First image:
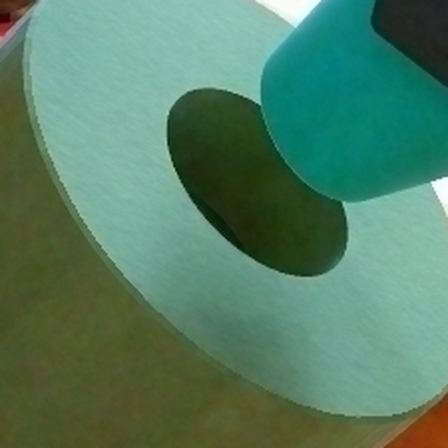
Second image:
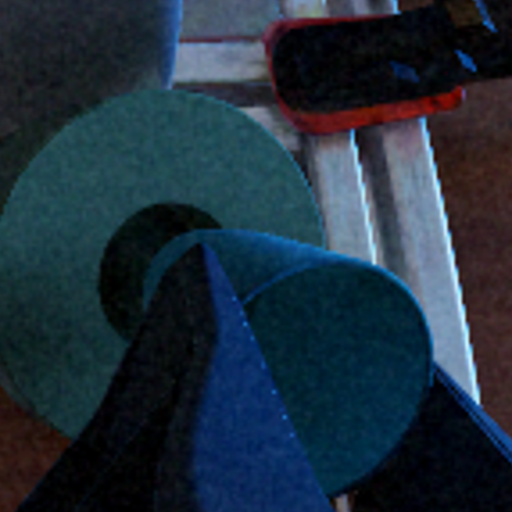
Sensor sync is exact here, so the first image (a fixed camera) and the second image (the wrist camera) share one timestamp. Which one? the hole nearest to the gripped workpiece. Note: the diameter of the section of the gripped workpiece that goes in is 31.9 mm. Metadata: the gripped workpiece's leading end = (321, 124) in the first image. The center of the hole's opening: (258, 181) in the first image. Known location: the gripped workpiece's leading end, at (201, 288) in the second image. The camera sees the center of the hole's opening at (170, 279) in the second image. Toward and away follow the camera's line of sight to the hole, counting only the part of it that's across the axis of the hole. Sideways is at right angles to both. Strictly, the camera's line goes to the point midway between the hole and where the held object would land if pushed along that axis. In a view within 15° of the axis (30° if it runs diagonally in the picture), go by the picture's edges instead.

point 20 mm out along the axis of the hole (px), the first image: (347, 98)
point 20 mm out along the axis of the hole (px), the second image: (213, 291)
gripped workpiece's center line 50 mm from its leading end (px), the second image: (309, 379)
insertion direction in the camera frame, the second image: [-0.42, -0.10, 0.90]
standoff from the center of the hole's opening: 13.7 mm
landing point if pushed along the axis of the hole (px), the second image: (172, 280)
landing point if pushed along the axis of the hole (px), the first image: (261, 180)

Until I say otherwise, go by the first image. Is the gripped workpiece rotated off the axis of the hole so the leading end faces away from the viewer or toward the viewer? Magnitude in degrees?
away, 6 degrees

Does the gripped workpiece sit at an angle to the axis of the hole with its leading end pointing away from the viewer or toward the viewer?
away

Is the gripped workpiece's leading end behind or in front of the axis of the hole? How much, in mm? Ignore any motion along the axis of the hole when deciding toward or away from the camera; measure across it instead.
behind, 0.5 mm

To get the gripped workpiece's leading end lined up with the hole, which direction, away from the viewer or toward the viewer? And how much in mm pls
toward, 0.5 mm

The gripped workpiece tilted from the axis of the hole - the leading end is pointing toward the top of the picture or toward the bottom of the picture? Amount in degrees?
up, 9 degrees
